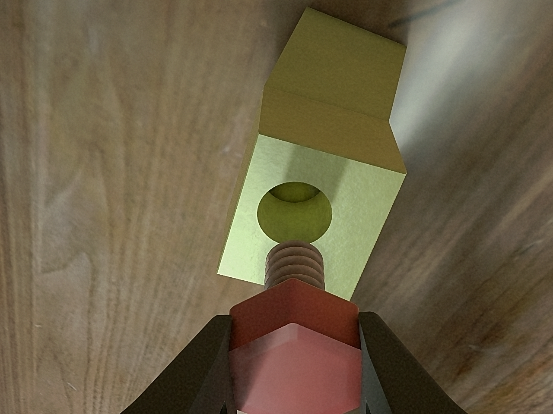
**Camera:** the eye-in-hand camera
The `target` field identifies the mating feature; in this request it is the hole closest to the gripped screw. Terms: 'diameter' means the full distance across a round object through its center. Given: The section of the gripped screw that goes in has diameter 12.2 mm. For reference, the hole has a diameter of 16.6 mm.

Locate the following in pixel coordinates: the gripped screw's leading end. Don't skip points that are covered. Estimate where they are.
(294, 261)
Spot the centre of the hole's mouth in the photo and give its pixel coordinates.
(294, 214)
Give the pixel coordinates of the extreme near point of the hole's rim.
(294, 181)
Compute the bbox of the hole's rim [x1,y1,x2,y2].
[257, 181, 332, 246]
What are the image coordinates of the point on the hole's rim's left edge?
(257, 215)
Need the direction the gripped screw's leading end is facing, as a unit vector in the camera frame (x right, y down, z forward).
[0.02, -0.52, 0.85]
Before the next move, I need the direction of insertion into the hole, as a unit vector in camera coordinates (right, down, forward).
[0.02, -0.50, 0.87]
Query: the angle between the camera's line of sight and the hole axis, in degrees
31°
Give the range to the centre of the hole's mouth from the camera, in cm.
13.4 cm
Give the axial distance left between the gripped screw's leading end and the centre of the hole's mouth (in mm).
10 mm
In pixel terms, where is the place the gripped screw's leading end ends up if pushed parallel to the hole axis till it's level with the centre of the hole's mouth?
(294, 236)
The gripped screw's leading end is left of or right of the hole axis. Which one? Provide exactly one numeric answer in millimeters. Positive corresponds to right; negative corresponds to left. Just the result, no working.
0
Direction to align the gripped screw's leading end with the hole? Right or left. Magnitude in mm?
0 mm
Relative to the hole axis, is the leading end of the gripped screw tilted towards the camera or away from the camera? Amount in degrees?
towards, 1°
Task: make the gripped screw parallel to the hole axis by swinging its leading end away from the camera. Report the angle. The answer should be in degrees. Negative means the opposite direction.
1
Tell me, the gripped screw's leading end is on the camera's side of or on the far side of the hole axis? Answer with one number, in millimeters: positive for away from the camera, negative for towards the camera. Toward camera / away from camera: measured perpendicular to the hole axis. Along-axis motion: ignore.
6
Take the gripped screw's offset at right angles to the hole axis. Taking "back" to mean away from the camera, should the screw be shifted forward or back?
forward
